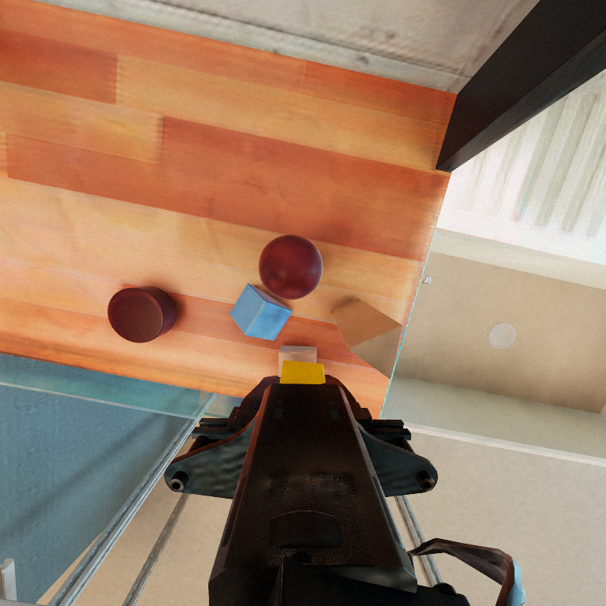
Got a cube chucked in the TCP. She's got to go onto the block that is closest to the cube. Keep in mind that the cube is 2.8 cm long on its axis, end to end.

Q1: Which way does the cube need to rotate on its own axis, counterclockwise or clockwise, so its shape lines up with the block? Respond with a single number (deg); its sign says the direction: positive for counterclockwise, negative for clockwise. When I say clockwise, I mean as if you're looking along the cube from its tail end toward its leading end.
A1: +5
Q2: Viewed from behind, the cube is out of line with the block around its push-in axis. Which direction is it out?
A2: Clockwise
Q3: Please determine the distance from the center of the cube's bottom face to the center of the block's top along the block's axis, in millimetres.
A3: 5.8
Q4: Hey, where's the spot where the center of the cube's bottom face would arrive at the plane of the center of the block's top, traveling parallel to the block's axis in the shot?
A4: (300, 373)
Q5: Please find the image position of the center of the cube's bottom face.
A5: (300, 377)
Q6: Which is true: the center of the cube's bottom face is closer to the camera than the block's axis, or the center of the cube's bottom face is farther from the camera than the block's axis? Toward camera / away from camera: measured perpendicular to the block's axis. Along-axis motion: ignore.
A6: Farther
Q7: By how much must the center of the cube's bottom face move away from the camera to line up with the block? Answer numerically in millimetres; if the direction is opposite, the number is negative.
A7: -1.7
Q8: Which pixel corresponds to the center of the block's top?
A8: (297, 370)
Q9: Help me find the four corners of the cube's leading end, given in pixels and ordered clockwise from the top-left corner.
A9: (282, 359), (322, 363), (316, 394), (279, 390)
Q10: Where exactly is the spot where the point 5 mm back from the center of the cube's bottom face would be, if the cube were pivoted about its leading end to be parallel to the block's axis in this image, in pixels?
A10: (300, 381)
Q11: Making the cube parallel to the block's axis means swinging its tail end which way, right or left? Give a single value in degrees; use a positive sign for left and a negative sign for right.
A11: +2
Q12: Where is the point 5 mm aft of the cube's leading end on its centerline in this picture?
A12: (300, 382)
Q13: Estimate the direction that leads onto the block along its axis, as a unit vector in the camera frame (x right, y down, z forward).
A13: [0.01, -0.18, 0.98]
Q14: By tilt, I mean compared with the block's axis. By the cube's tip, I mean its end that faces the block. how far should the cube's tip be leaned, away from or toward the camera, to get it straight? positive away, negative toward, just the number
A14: +11°
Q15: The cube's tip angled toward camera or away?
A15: toward
